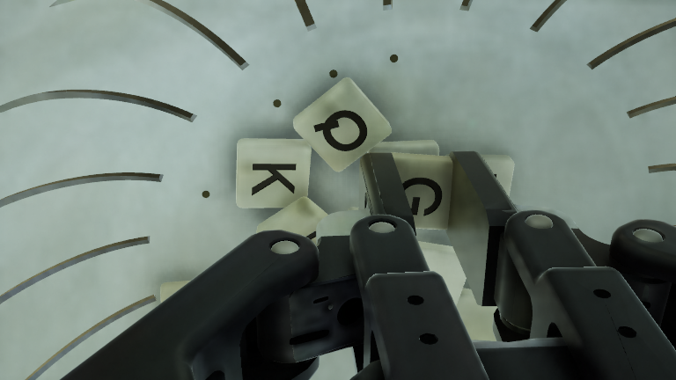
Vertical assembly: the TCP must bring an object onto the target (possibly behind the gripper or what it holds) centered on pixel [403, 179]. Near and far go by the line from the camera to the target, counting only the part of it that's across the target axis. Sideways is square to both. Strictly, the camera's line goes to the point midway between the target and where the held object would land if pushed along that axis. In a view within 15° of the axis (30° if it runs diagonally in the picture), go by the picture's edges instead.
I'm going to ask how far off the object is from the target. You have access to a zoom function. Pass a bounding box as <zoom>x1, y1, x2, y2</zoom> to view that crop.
<zoom>330, 80, 500, 250</zoom>
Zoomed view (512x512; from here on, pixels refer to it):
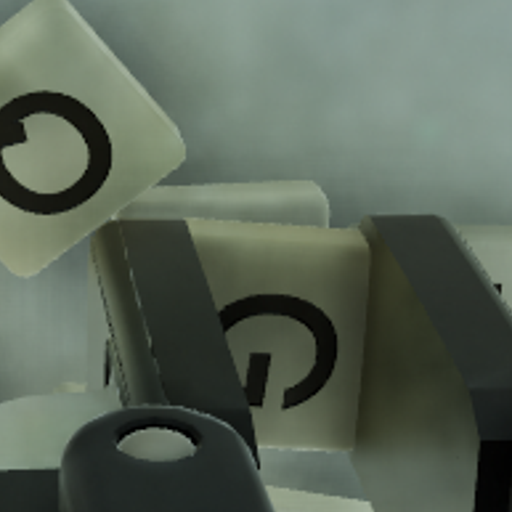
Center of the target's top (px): [222, 300]
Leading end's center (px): [259, 325]
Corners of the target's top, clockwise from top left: [116, 205], [334, 195], [323, 391], [115, 401]
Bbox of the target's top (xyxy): [115, 195, 334, 401]
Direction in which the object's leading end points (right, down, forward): [-0.07, -0.44, 0.90]
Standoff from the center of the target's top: 10.5 mm
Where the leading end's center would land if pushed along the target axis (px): [237, 274]
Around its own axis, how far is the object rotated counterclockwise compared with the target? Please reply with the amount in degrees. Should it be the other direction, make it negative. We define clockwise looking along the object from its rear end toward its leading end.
-7
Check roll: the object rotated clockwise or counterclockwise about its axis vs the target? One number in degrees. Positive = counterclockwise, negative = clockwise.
-7
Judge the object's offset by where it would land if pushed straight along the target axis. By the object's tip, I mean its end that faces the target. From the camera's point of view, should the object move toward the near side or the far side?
Toward the far side.
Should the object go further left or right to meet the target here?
left
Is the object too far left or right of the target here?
right
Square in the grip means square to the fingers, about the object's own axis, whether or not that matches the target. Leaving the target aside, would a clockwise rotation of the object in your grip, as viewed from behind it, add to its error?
Yes
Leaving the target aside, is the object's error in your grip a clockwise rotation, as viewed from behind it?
Yes
